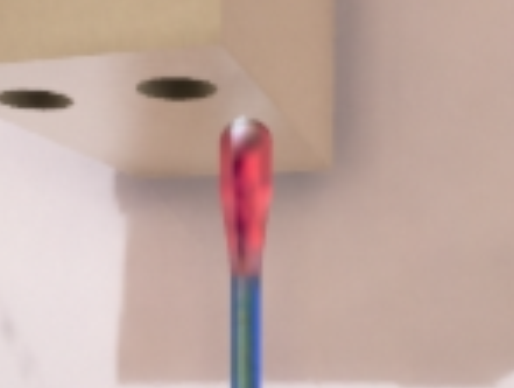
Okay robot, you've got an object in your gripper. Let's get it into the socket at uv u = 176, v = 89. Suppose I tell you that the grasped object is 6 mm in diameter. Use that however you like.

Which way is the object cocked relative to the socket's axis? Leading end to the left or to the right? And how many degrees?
0 degrees

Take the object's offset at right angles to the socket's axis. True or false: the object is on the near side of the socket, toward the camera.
True

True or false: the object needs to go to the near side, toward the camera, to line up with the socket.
False

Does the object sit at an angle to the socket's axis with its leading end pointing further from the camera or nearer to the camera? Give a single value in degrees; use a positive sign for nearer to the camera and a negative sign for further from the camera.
0
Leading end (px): (245, 117)
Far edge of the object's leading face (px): (244, 123)
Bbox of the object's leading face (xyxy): [223, 112, 267, 123]
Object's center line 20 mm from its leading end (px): (245, 296)
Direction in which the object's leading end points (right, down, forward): [0.00, -1.00, 0.00]
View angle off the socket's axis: 75 degrees

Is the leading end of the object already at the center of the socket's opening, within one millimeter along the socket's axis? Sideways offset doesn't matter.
No
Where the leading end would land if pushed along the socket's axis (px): (245, 79)
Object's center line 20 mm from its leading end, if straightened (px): (244, 296)
